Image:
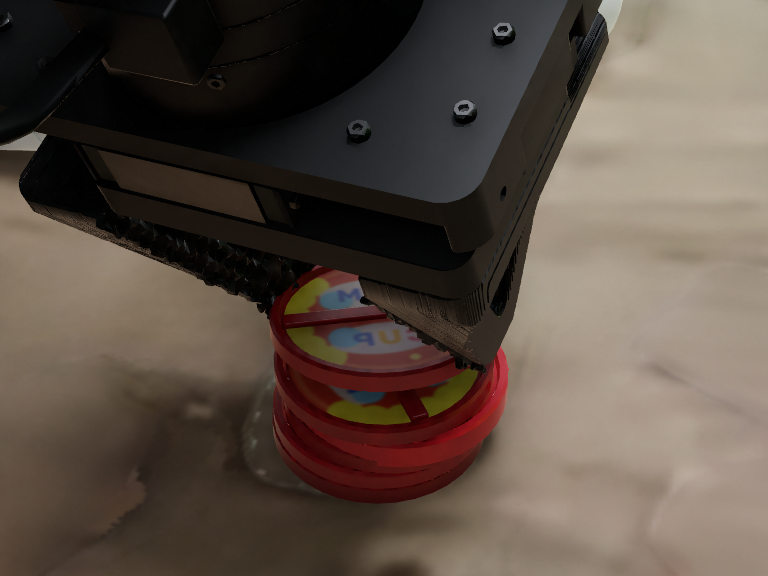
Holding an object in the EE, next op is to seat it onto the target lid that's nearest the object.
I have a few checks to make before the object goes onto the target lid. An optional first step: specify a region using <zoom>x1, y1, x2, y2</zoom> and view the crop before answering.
<zoom>190, 130, 570, 510</zoom>
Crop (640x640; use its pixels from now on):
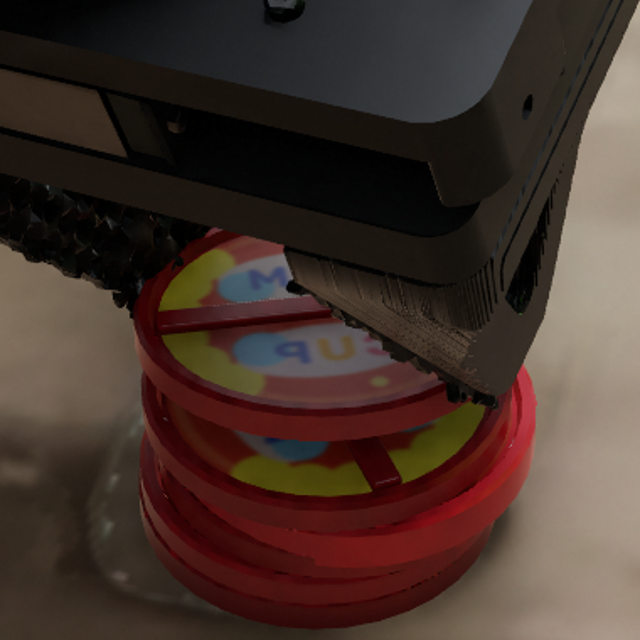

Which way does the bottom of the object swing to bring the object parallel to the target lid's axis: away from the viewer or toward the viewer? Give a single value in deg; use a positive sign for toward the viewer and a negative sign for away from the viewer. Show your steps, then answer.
Bottom at [323, 328]
10 mm back along its center line: [322, 264]
If it were straight, that would be at [323, 270]
The difference has a component of 6.5 px away from the viewer
At about 4.93 px/mm, that's 6.5 / 4.93 = 1.3 mm
Its tail end leans asin(1.3 / 10) = 7° that way, so its bottom points toward the viewer
=> -7
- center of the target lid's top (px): [326, 373]
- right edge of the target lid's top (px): [514, 371]
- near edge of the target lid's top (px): [328, 508]
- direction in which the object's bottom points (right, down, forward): [0.02, 0.85, 0.53]
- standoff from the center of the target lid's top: 7.8 mm
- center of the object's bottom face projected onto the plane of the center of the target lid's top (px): [324, 372]
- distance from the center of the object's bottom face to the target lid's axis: 0.4 mm
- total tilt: 8 deg
